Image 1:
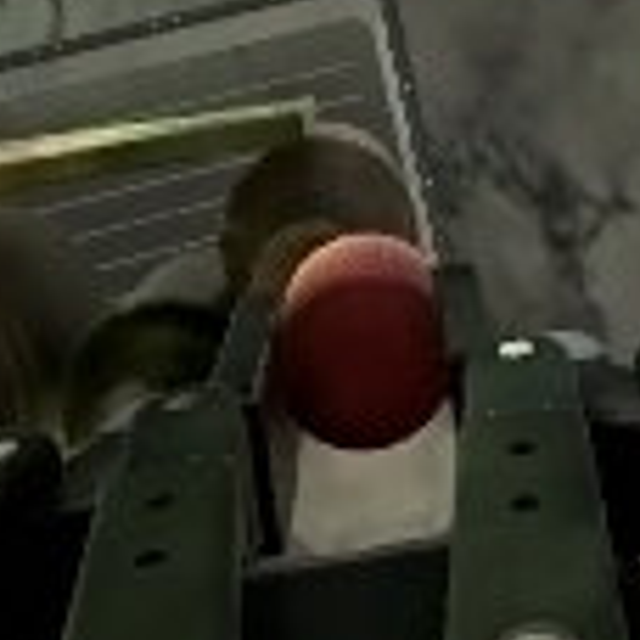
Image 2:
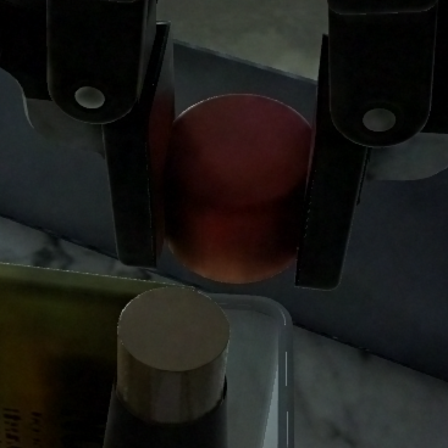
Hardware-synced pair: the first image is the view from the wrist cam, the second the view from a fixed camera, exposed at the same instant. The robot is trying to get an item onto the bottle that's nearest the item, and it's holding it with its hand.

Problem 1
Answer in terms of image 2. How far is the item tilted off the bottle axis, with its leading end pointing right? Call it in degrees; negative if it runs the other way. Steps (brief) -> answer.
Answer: Leading end at x=236, y=223
10 mm back along its center line: x=238, y=186
If it were straight, that would be at x=240, y=180
The difference has a component of 1.3 px left
At about 6.19 px/mm, that's 1.3 / 6.19 = 0.2 mm
Its rear end leans asin(0.2 / 10) = 1° that way, so its leading end points right
Final answer: 1
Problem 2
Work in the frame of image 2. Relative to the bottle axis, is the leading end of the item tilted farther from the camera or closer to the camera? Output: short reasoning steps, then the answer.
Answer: If it were straight, the item would be seen about 46° from end-on
It's seen about 37° from end-on
Its rear end leans 46 - 37 = 9° closer to the camera, so its leading end points farther from the camera
Final answer: Farther
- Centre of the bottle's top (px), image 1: x=310, y=297
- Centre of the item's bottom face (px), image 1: x=364, y=314
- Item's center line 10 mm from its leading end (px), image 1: x=366, y=339
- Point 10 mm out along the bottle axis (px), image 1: x=307, y=308
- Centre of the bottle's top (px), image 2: x=173, y=327
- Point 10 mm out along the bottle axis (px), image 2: x=175, y=292
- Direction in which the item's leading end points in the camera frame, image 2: [0.11, 0.57, 0.82]
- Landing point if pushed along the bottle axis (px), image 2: x=224, y=329
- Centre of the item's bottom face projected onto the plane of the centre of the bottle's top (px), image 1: x=363, y=281
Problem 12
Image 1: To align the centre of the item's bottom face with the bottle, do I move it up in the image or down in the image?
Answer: Down
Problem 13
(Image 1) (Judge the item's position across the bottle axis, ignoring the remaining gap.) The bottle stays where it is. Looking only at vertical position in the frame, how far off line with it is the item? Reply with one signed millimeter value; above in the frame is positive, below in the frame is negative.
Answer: +2.5 mm
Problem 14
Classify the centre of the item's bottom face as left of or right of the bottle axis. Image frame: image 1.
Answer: Right
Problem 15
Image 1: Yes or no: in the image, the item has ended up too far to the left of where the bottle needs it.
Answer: No
